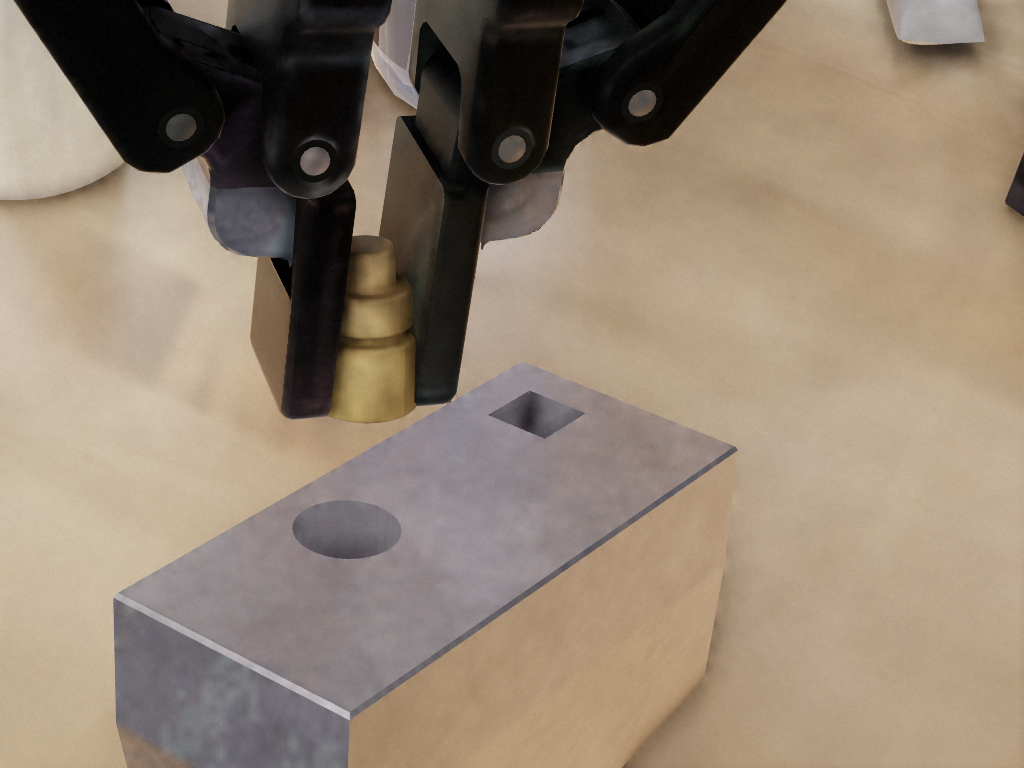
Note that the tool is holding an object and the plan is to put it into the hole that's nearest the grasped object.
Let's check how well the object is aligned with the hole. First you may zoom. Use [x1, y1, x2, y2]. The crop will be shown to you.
[180, 210, 620, 650]
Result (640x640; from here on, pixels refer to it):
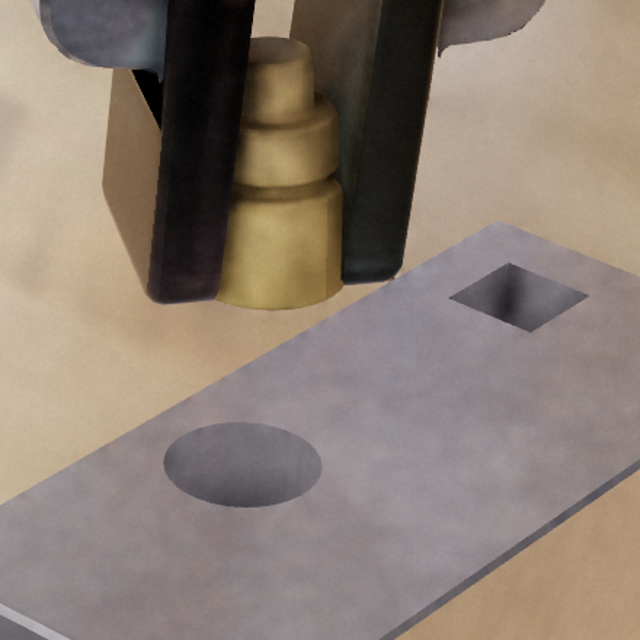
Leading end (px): [269, 280]
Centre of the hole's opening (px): [242, 463]
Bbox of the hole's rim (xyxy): [163, 422, 322, 507]
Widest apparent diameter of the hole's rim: 159 px
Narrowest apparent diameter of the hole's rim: 85 px
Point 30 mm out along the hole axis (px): [251, 200]
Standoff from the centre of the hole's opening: 20.4 mm
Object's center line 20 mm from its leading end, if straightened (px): [275, 97]
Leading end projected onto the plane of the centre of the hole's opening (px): [263, 456]
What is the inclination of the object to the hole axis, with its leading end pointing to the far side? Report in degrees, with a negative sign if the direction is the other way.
-5
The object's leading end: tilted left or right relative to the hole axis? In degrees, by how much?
Right, 1°
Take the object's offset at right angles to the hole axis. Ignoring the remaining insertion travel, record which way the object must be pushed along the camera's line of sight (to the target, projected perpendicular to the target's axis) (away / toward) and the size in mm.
Toward, 1.5 mm
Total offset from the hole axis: 2.5 mm
